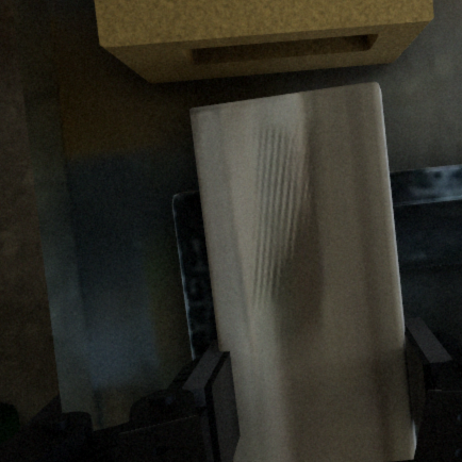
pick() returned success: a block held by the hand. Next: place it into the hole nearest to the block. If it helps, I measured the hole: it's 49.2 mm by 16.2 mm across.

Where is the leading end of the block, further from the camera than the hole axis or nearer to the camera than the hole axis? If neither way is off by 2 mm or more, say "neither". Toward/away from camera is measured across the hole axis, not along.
Nearer
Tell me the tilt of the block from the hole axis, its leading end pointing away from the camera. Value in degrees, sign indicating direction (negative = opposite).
+0.2
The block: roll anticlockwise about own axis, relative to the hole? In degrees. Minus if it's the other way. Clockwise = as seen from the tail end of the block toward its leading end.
+14.4
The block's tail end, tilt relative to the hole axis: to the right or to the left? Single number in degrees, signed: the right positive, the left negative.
+0.7
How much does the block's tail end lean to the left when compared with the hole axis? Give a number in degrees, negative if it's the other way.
-0.7
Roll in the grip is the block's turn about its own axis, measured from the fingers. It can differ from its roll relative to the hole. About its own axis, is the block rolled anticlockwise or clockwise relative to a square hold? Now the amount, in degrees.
Anticlockwise, 10.8 deg
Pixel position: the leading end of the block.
x=285, y=99
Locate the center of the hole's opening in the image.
x=281, y=50
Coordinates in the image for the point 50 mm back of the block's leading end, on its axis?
x=307, y=294
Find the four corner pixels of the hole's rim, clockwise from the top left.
x=180, y=49, x=380, y=33, x=369, y=50, x=192, y=65
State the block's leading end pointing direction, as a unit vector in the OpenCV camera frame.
[-0.11, -0.99, -0.06]
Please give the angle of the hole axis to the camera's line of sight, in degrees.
75.6 deg
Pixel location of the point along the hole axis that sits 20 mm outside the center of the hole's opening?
x=289, y=127
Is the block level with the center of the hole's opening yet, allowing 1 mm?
No
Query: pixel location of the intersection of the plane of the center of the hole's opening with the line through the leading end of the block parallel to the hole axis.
x=280, y=43
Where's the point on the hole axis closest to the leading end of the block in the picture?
x=286, y=102
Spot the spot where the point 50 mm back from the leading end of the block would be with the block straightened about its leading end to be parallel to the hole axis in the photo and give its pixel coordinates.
x=305, y=294
